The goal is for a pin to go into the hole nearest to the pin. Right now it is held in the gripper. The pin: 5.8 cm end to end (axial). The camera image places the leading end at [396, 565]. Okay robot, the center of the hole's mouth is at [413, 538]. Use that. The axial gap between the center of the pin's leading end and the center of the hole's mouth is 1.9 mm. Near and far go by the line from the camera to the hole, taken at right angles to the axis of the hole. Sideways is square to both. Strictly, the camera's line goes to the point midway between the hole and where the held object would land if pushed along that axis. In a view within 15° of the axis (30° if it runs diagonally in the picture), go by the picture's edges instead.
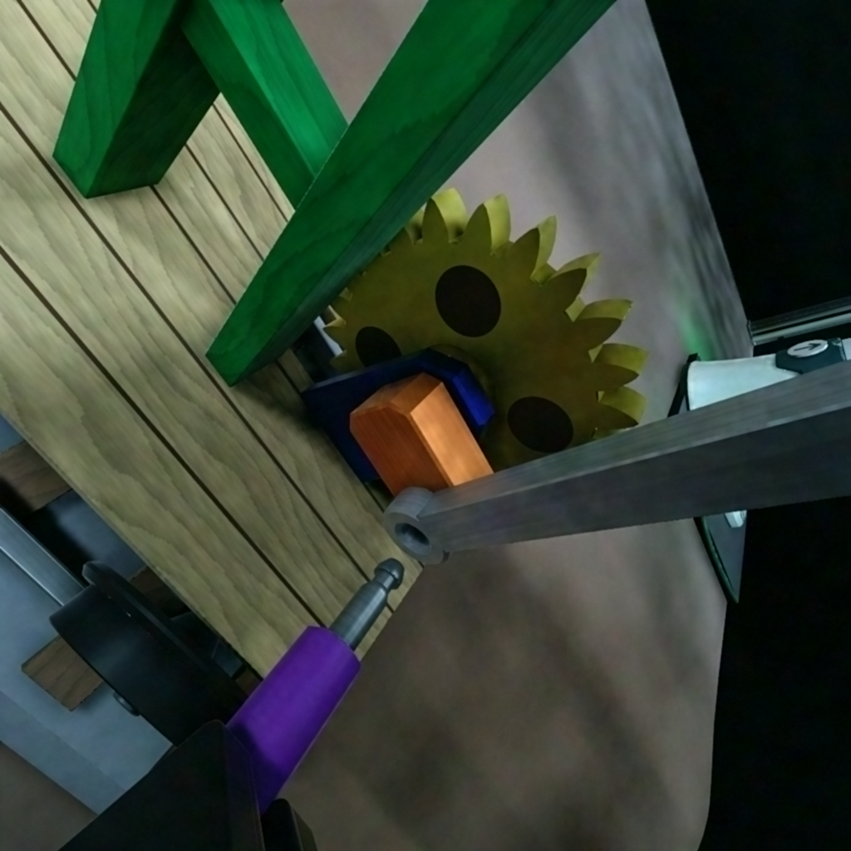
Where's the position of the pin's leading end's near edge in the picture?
[400, 559]
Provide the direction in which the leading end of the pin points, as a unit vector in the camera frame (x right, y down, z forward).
[0.49, -0.49, 0.73]
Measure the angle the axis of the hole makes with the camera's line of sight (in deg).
63.1°
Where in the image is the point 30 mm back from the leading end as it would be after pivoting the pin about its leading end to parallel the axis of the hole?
[287, 709]
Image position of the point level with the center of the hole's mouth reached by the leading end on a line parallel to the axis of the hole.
[401, 557]
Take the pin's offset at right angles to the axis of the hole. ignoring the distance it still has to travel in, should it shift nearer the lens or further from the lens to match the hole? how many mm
nearer the lens, 10 mm
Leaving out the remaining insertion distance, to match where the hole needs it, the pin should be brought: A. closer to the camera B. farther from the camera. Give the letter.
A
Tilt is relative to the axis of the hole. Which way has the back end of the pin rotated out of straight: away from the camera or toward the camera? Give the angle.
Toward the camera, 7.5°
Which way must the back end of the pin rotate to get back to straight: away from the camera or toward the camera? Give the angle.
Away from the camera, 7.5°
